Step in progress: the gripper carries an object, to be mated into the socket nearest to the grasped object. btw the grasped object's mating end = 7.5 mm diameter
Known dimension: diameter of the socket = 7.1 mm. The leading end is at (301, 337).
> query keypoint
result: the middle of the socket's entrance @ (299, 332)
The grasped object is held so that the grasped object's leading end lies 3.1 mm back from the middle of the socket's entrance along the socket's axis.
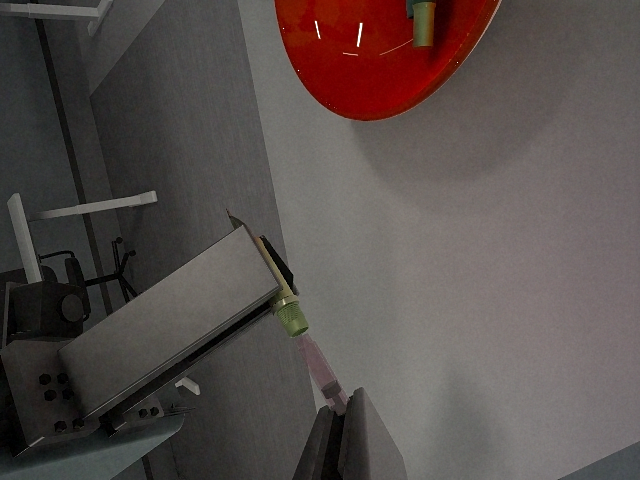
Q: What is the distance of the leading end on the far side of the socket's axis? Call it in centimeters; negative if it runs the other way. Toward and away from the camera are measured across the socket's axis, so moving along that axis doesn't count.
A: -0.54
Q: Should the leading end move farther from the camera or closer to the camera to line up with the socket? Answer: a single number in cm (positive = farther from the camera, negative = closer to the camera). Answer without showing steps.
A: +0.54
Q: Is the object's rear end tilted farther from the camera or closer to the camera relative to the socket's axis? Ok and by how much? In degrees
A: Farther, 21°
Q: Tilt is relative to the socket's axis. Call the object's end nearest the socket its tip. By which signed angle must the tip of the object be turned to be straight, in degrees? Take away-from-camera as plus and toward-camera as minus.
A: +21°
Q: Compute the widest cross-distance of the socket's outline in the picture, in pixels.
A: 20 px
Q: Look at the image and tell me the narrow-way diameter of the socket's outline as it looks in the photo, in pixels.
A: 4 px
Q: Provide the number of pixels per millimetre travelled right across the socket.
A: 2.7
